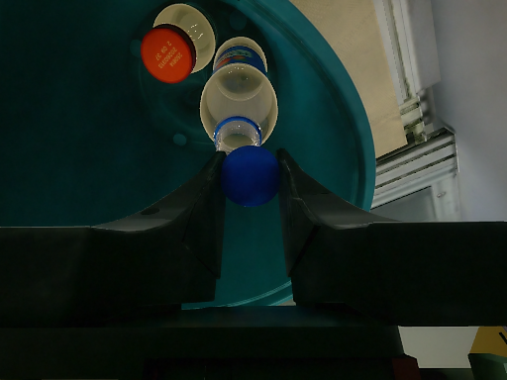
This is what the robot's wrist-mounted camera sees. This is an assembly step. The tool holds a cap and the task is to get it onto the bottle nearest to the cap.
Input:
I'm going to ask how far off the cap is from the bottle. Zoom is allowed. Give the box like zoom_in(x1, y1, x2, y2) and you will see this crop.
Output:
zoom_in(190, 100, 290, 200)
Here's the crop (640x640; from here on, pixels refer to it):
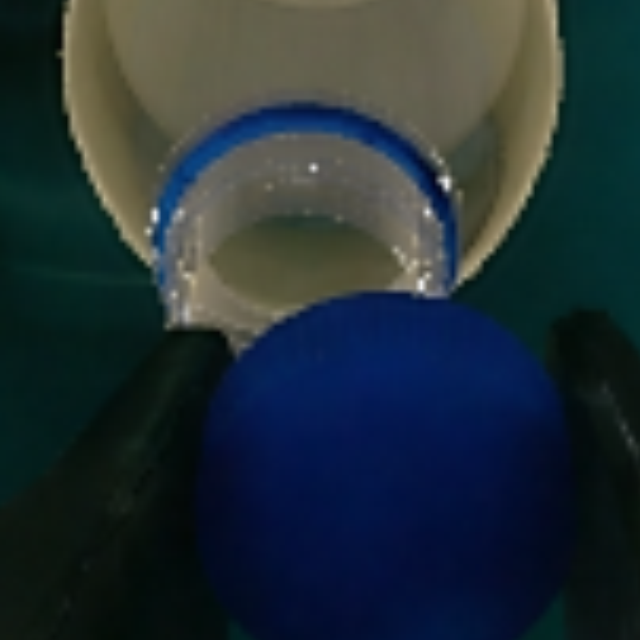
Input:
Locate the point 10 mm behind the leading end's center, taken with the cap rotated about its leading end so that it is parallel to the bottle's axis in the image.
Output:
(389, 530)
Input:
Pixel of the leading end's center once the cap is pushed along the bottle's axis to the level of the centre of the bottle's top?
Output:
(381, 319)
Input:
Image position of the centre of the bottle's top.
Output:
(304, 320)
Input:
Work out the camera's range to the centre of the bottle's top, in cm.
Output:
15.5 cm
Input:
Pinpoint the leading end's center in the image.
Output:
(386, 458)
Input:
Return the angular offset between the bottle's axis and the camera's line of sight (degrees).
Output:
30°
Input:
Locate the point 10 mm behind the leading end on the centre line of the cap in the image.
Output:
(387, 523)
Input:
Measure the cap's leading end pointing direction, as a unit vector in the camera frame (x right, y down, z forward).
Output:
[-0.02, -0.57, 0.82]
